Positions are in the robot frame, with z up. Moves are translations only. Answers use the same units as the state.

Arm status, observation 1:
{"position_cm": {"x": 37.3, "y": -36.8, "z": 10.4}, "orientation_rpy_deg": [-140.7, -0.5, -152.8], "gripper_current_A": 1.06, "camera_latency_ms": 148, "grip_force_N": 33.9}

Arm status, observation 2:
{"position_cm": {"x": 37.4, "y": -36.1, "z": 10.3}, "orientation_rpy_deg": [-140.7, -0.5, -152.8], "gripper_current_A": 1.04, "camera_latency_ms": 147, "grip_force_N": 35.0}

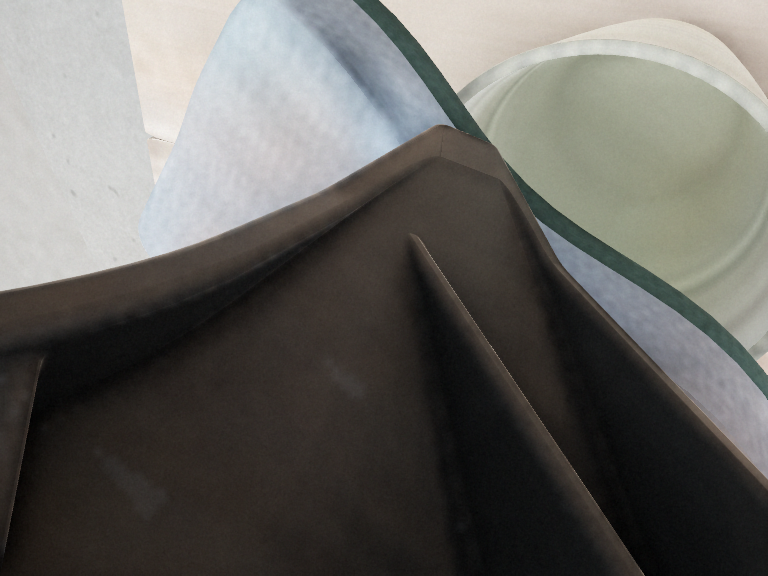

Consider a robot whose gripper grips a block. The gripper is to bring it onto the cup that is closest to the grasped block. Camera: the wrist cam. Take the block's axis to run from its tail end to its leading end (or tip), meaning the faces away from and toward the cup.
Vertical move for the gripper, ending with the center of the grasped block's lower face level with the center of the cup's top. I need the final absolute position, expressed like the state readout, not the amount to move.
{"x": 37.4, "y": -36.1, "z": 9.3}
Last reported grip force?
35.0 N
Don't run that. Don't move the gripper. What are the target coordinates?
{"x": 37.4, "y": -36.1, "z": 10.3}
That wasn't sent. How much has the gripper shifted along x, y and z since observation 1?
{"x": 0.1, "y": 0.7, "z": -0.1}
